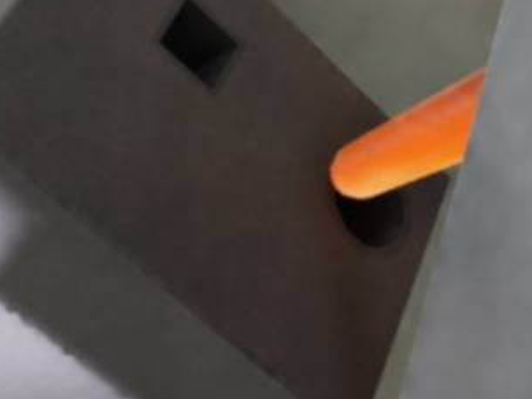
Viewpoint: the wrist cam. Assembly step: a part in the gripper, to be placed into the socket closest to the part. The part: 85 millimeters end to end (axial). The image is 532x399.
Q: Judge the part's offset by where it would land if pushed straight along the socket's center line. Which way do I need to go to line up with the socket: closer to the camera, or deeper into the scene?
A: Deeper into the scene.
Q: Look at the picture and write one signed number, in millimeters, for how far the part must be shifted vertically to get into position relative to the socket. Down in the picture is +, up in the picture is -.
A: +4.1 mm
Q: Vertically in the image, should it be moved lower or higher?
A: Lower
